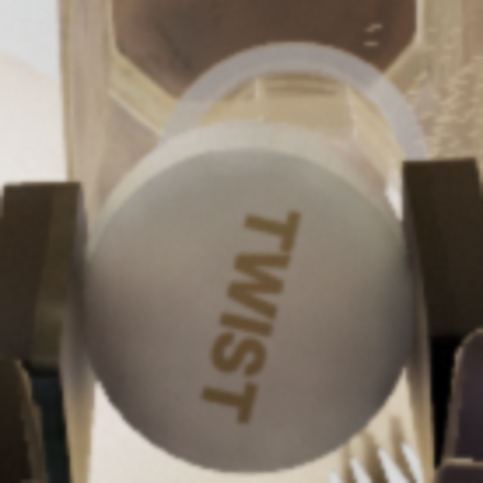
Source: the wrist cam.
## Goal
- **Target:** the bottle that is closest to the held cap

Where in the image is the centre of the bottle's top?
(301, 233)

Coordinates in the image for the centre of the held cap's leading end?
(248, 281)

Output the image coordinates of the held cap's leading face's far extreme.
(263, 441)

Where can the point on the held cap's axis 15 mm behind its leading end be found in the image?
(247, 301)

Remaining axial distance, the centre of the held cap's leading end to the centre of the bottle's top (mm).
21 mm

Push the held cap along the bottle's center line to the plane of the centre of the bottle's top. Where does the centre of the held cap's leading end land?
(244, 213)

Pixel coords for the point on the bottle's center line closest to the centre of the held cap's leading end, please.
(310, 302)

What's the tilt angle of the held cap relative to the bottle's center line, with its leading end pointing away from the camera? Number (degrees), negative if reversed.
14

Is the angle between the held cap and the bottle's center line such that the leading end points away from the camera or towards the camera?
Away

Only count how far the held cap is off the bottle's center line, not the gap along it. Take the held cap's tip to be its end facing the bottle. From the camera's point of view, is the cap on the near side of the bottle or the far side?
The near side.
